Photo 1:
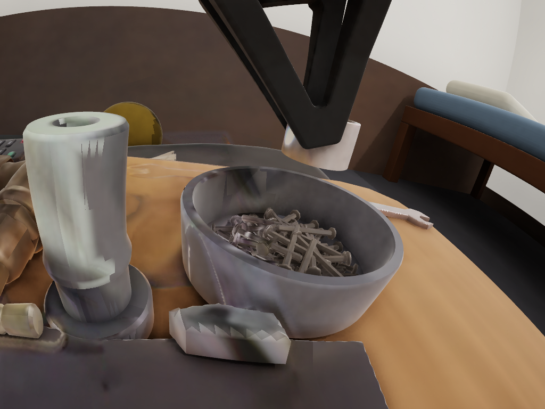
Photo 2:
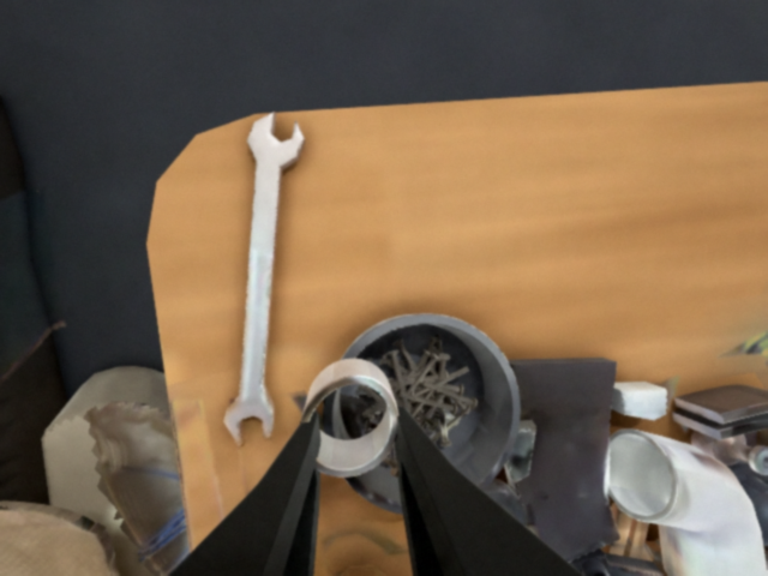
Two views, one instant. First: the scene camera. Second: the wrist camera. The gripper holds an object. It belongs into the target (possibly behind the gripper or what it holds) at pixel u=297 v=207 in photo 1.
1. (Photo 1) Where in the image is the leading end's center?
(314, 158)
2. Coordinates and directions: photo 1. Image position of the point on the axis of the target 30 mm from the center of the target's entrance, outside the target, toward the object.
(322, 120)
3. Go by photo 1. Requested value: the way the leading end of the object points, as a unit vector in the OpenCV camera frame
[-0.20, 0.88, 0.43]
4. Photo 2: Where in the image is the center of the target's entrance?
(424, 415)
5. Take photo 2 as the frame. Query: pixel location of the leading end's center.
(349, 400)
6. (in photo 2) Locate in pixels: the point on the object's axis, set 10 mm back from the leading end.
(349, 413)
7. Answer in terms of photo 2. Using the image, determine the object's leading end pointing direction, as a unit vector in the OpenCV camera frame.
[-0.10, -0.04, 0.99]
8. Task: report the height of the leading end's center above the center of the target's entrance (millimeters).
10.5 mm
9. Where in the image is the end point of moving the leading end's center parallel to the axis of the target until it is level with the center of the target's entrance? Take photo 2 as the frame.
(349, 390)
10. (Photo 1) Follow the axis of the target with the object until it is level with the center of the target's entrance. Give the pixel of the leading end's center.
(308, 180)
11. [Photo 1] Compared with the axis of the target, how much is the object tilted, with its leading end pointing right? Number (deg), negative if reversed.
1.2
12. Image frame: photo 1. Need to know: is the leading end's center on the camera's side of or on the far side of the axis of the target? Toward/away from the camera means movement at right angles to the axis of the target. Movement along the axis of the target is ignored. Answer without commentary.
Far side
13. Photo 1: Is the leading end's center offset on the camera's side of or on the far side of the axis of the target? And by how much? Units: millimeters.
Far side, 30.1 mm
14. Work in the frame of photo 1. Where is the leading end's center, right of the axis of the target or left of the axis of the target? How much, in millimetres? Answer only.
Right, 0.9 mm
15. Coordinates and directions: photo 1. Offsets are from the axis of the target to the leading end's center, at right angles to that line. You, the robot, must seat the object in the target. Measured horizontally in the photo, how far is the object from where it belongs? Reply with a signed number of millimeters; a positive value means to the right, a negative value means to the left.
+0.9 mm
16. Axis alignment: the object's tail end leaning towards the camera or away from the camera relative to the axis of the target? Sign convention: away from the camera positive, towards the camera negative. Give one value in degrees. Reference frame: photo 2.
1.0
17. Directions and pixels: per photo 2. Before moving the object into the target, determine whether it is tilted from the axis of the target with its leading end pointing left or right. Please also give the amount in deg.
Right, 0.7°
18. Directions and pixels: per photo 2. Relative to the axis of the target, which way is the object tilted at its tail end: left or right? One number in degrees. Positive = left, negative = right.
0.7
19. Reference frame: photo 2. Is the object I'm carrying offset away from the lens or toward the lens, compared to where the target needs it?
It's offset toward the lens.
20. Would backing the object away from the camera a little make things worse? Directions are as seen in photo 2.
No
